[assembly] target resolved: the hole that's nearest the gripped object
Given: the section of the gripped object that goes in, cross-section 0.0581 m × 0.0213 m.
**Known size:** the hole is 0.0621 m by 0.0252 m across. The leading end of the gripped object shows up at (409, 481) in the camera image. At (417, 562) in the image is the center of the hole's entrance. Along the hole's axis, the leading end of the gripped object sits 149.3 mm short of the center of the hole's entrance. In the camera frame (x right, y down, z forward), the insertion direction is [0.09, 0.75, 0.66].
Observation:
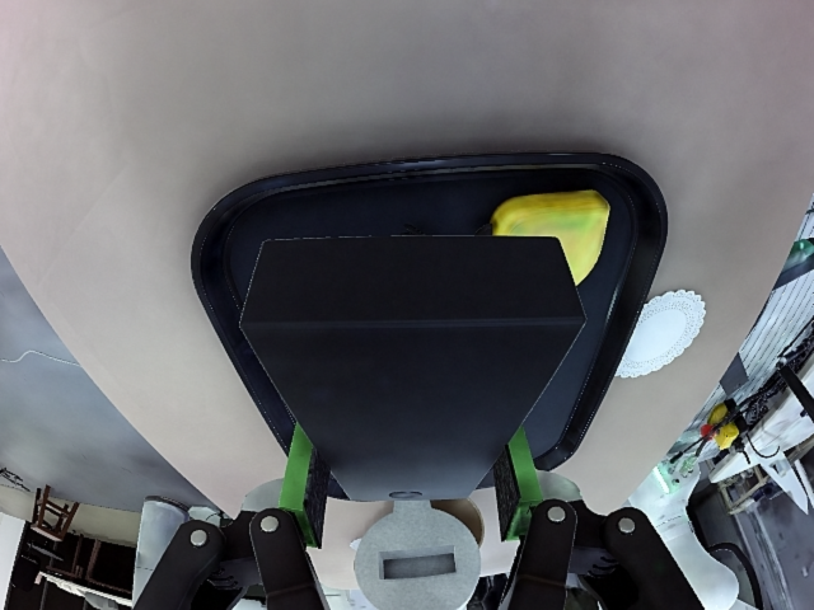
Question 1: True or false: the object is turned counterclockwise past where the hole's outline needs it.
False

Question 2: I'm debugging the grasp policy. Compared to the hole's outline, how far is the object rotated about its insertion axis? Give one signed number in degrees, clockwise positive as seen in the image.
4°

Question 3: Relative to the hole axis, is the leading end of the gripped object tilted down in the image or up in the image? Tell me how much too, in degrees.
11° up

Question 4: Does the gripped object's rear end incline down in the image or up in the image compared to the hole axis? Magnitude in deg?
11° down

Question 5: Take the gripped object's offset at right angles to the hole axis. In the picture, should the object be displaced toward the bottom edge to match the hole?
Yes

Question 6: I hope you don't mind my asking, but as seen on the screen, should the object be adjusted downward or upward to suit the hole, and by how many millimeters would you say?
Downward, 9 mm
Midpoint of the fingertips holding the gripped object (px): (409, 423)
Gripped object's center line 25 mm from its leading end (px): (409, 468)
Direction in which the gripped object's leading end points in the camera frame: [0.00, 0.61, 0.79]
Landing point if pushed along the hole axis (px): (424, 552)
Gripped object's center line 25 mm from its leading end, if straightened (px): (404, 458)
